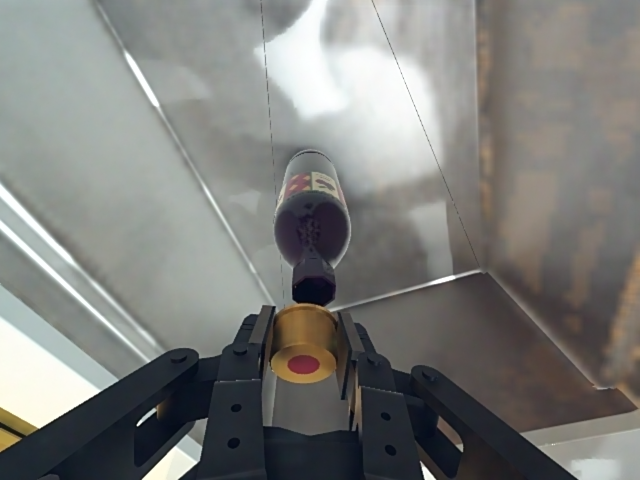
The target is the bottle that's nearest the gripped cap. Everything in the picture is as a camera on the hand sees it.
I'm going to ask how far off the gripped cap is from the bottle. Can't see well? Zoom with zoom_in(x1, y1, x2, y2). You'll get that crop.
zoom_in(250, 220, 410, 380)
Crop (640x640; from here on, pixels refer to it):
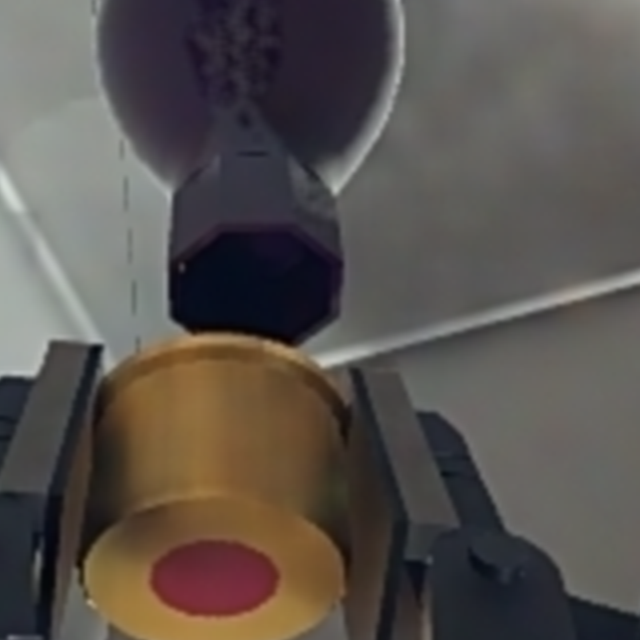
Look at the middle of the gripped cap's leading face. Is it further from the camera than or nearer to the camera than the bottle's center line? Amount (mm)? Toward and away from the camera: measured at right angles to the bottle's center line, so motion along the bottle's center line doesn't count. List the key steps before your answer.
Leading end at [219, 430], bottle at [255, 290]
Gap along the axis ≈ 22.3 mm
Pushed straight on, it lands at [221, 305]
Its miss has a component of 14.3 px further from the camera
Scale that way ≈ 5.37 px/mm
Offset = 14.3 / 5.37 = 2.7 mm
=> 2.7 mm further
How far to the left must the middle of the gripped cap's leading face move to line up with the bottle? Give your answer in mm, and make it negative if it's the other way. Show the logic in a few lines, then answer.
Leading end at [219, 430], bottle at [255, 290]
Gap along the axis ≈ 22.3 mm
Pushed straight on, it lands at [221, 305]
Its miss has a component of 34.1 px to the left
Scale that way ≈ 7.11 px/mm
Offset = 34.1 / 7.11 = 4.8 mm
=> -4.8
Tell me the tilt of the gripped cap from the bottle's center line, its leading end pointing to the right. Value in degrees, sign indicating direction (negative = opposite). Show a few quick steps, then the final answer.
Leading end at [219, 430]
10 mm back along its center line: [217, 500]
If it were straight, that would be at [218, 498]
The difference has a component of 1.2 px to the left
At about 8.67 px/mm, that's 1.2 / 8.67 = 0.1 mm
Its back end leans asin(0.1 / 10) = 1° that way, so its leading end points to the right
=> 1
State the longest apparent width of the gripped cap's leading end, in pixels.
267
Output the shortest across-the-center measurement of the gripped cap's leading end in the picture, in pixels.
179
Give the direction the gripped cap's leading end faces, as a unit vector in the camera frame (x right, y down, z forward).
[-0.02, -0.53, 0.85]
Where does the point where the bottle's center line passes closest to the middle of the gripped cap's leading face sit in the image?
[258, 414]
